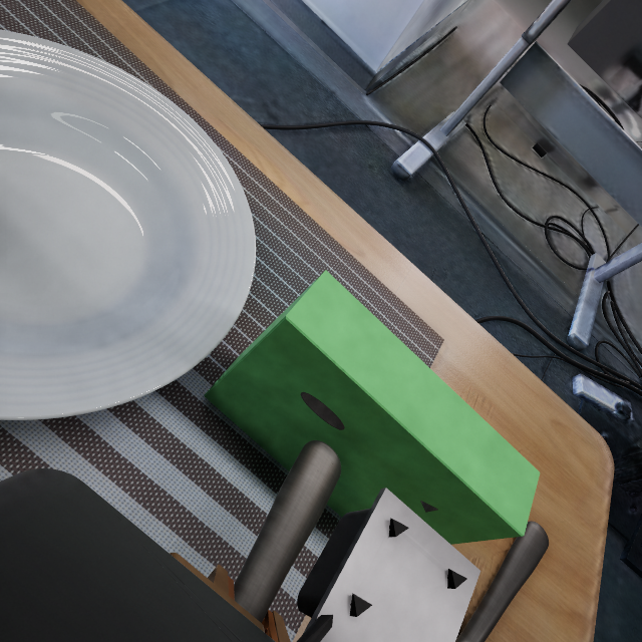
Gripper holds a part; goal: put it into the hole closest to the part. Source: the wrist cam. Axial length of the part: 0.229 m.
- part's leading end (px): (329, 447)
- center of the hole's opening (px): (322, 411)
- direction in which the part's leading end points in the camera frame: [0.39, -0.51, 0.77]
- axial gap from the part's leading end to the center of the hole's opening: 11.0 mm
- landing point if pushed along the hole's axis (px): (341, 428)
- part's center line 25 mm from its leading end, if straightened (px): (299, 496)
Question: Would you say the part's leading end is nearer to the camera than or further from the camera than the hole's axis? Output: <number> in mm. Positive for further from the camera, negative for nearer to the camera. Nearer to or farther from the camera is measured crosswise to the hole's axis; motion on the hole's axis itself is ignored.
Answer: 3.2
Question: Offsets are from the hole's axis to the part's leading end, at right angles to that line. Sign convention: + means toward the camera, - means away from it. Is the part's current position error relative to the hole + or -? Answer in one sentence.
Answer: The error is -.
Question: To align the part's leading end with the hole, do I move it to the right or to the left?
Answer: left
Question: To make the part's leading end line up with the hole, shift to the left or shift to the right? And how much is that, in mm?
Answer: 10.7 mm left
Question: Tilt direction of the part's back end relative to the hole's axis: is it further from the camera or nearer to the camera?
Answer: nearer
